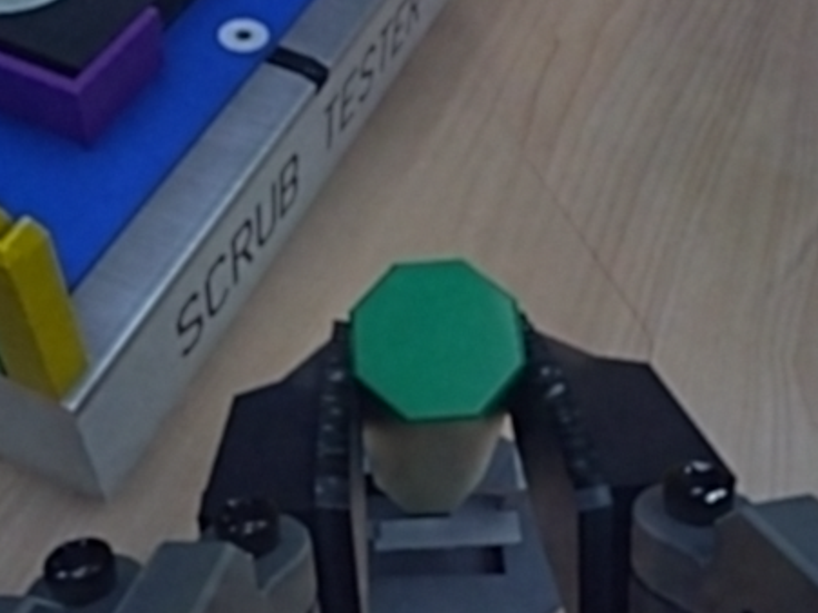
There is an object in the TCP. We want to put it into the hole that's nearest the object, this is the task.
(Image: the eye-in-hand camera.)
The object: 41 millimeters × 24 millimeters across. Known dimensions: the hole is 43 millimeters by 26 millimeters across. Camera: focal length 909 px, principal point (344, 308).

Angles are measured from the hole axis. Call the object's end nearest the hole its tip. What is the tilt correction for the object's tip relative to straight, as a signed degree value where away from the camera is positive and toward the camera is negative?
-17°
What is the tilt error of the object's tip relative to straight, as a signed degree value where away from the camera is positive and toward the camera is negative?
+17°
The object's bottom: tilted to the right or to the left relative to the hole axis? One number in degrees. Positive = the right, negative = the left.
+2
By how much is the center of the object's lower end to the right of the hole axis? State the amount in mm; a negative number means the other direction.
+0.8
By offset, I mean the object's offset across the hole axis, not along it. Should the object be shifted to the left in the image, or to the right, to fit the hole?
It should be shifted to the left.
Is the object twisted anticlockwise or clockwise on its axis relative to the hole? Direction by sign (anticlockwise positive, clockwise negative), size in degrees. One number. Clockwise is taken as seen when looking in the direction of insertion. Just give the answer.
+1
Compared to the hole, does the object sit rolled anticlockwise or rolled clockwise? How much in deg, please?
anticlockwise, 1°
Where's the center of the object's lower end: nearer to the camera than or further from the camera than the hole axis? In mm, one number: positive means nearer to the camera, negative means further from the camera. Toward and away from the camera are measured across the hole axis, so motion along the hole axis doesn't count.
+0.1
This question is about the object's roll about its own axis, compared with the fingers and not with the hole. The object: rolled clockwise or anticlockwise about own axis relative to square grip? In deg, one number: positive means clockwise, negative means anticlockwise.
+1
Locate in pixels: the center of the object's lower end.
(426, 496)
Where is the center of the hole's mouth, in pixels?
(414, 524)
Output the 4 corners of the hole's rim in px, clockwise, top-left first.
(327, 476), (492, 476), (506, 574), (329, 576)
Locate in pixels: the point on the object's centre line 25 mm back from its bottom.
(428, 477)
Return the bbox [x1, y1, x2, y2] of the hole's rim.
[327, 476, 506, 576]
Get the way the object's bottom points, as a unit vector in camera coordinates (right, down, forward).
[0.07, 0.36, 0.93]
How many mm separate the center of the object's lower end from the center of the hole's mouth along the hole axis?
17.3 mm
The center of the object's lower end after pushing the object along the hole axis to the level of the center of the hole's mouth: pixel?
(417, 526)
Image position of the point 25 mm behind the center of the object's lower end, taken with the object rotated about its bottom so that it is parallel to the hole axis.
(442, 446)
